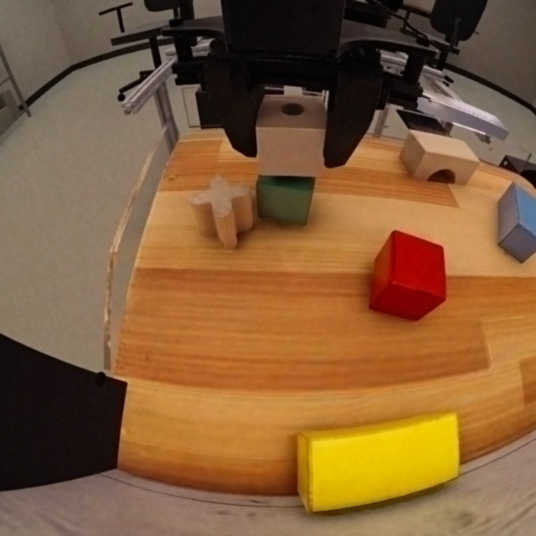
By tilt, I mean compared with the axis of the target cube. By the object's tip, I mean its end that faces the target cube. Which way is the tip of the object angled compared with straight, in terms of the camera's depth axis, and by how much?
Away from the camera, 6°

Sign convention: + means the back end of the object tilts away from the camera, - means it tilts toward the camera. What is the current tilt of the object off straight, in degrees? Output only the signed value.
-6

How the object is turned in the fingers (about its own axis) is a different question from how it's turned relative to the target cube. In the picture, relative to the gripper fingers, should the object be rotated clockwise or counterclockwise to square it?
It should be rotated clockwise.

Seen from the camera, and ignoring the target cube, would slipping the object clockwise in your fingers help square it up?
Yes

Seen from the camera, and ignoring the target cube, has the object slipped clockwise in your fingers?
No

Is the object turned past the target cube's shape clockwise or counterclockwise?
counterclockwise
